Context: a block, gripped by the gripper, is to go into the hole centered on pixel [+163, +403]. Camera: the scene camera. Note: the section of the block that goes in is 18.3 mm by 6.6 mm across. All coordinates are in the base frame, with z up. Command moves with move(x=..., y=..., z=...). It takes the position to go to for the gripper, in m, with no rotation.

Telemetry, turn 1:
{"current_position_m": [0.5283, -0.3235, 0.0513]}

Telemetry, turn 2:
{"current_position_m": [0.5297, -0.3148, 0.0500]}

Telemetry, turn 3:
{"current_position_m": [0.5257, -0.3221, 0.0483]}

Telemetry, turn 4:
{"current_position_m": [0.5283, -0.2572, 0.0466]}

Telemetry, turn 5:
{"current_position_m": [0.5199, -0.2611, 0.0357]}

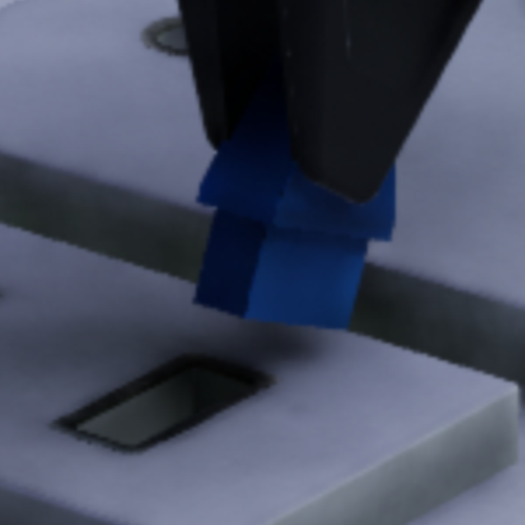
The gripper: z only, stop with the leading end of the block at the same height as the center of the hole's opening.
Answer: move(x=0.5199, y=-0.2611, z=0.0306)
